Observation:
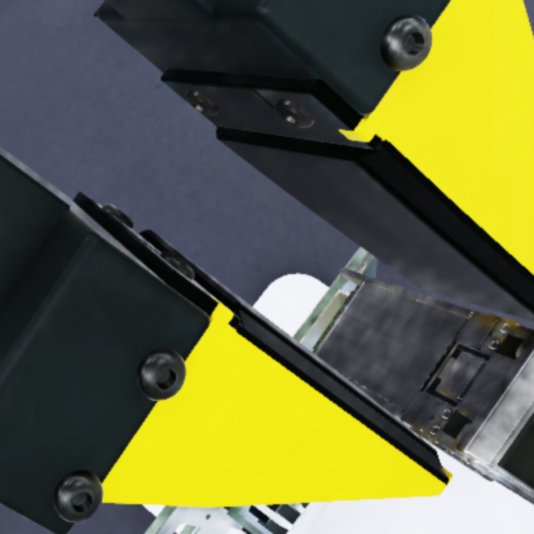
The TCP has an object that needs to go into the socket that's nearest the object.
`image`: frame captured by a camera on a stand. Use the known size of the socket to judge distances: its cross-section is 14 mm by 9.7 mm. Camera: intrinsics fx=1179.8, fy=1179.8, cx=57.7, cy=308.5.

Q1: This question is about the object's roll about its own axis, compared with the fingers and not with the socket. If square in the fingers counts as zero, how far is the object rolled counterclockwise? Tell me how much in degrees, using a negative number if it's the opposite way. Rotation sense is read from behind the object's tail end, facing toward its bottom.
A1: 1

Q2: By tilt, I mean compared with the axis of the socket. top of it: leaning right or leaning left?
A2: right

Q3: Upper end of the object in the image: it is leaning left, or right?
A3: right

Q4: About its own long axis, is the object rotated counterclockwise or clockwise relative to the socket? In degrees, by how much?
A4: counterclockwise, 4 deg

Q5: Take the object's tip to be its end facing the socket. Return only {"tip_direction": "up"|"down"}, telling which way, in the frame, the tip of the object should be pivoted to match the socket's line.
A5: {"tip_direction": "down"}

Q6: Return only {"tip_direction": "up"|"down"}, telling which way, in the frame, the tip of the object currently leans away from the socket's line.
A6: {"tip_direction": "up"}

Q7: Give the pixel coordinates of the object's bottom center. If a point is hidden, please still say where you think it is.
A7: (336, 323)

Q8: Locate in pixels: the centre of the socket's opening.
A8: (338, 346)

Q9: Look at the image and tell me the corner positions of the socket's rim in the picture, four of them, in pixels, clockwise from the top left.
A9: (339, 291), (393, 328), (337, 402), (284, 364)

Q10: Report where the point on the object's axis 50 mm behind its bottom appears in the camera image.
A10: (516, 409)

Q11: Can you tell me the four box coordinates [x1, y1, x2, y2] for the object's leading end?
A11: [283, 264, 388, 381]

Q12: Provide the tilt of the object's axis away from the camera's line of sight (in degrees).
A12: 22 deg

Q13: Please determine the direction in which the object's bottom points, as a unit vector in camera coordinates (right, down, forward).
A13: [-0.11, -0.15, 0.98]

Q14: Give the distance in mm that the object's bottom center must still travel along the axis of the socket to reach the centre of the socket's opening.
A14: Unclear when looking along the axis: probably 3 to 22 mm. A side view would settle it.

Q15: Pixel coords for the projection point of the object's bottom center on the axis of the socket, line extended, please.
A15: (338, 323)

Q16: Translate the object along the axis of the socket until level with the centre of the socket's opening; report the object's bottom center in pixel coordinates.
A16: (336, 346)
